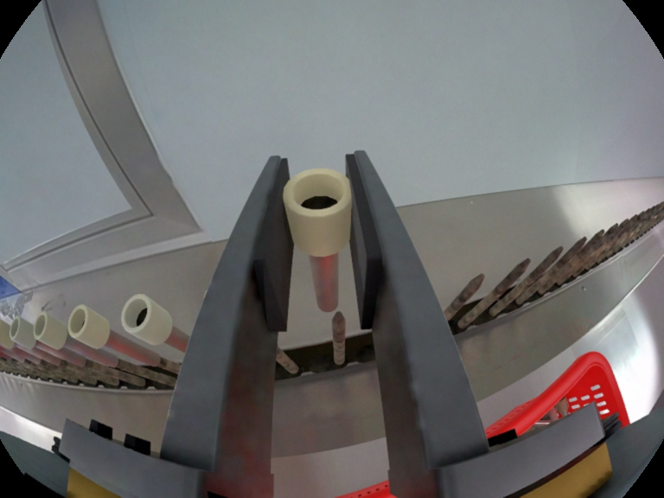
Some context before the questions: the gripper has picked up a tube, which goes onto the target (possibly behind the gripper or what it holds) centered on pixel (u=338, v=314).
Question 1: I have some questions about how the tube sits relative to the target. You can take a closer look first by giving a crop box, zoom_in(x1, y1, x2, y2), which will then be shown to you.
zoom_in(270, 240, 370, 340)
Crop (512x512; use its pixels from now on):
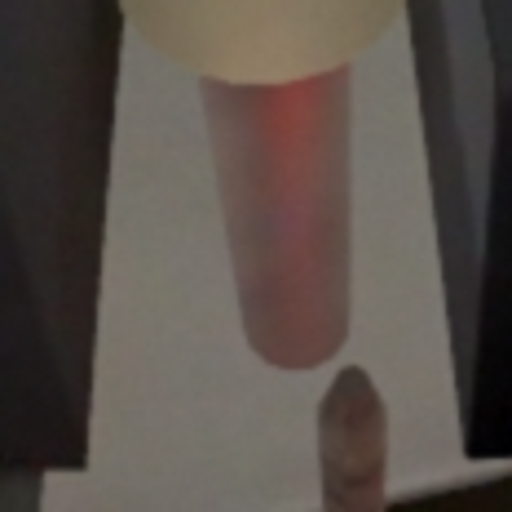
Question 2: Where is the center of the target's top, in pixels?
[351, 381]
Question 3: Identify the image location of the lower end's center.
[296, 320]
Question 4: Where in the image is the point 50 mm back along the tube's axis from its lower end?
[275, 78]
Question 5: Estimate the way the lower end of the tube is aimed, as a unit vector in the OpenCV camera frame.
[0.02, 0.56, 0.83]
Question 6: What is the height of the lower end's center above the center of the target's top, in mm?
6 mm
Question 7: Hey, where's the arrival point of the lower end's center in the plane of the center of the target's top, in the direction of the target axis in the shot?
[299, 340]
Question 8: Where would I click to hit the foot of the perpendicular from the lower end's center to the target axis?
[351, 362]
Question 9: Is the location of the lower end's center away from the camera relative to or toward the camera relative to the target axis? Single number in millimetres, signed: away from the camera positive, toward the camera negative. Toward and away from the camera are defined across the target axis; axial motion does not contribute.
5
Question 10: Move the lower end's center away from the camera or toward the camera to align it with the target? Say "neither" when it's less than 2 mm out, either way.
Toward
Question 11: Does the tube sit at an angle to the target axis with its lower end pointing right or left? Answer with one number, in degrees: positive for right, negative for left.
-0.4
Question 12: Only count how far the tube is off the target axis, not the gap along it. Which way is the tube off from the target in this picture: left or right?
left
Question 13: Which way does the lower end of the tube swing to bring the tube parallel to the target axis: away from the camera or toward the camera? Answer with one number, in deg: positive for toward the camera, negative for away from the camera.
0.7
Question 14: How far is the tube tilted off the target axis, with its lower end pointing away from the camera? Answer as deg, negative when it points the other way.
0.7
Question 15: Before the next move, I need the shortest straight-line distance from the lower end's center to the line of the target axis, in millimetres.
8 mm
